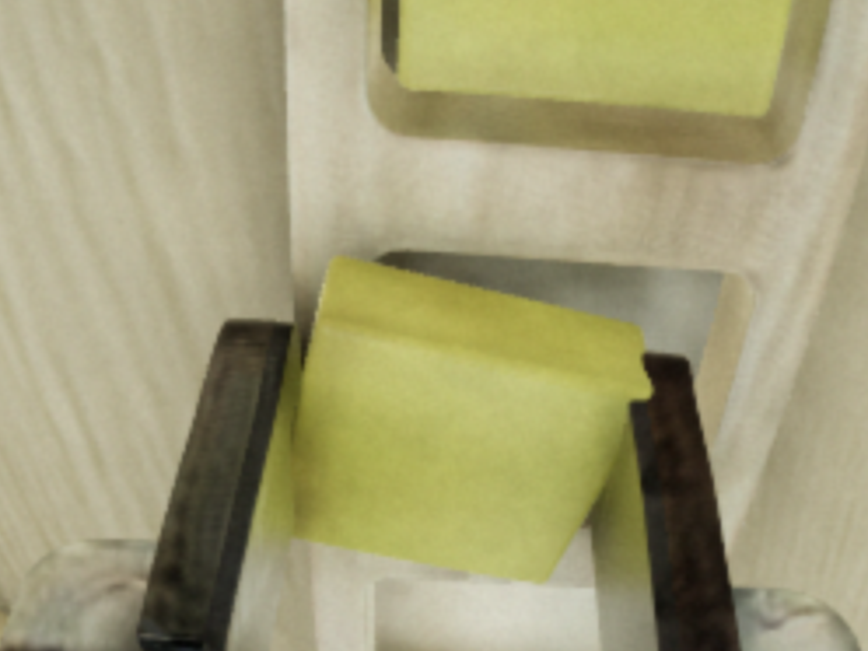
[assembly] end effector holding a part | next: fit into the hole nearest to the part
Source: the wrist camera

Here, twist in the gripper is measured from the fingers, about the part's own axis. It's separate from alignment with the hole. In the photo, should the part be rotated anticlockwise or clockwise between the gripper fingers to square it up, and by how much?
It should be rotated 12° anticlockwise between the fingers.
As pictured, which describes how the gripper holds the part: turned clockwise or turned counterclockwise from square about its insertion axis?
It's held turned clockwise from square.
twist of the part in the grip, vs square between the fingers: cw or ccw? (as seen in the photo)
cw
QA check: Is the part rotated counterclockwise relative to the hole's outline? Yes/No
No
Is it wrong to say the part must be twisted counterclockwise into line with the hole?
No
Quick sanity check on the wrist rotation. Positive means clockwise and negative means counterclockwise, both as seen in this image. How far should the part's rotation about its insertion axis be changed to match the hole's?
-12°
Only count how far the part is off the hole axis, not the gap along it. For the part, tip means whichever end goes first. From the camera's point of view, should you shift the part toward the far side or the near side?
The far side
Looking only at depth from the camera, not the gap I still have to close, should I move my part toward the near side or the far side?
Toward the far side.
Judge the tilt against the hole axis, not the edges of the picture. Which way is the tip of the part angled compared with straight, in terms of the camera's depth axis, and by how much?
Toward the camera, 3°
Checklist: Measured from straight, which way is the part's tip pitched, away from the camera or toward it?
The tip is pitched 3° toward the camera.
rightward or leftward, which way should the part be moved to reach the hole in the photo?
rightward
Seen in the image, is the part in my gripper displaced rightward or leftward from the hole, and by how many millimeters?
Leftward, 10 mm
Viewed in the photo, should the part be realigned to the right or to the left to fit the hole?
Right
